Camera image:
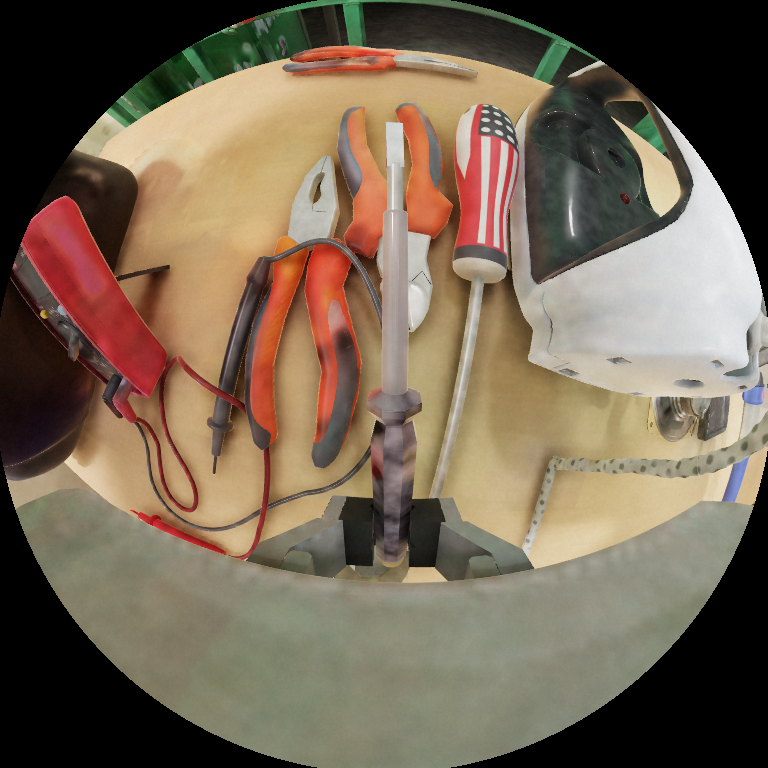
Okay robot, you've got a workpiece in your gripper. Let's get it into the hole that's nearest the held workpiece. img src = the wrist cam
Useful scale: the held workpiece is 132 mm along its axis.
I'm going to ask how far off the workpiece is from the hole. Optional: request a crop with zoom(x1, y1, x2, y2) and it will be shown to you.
zoom(340, 460, 470, 590)
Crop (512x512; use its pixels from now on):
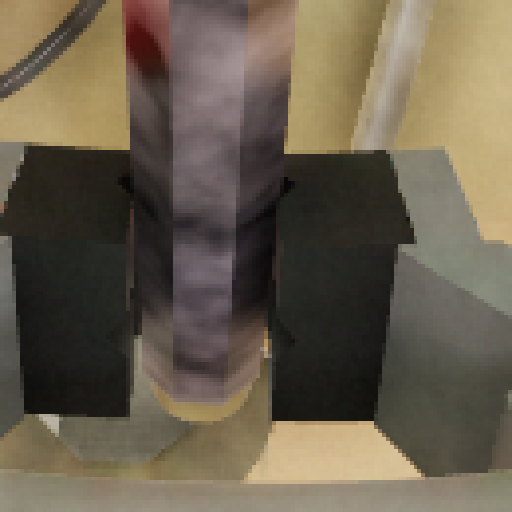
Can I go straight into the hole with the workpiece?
No. Tilt the workpiece's back end 3.3° to the near side, pivoting on its leading end. Shift the workpiece 9 mm left. Then slide it straight in.
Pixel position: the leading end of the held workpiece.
(201, 384)
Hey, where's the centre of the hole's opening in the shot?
(118, 394)
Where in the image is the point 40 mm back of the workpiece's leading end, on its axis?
(208, 140)
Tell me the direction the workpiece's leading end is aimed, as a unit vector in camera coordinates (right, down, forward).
[0.01, 0.90, 0.43]
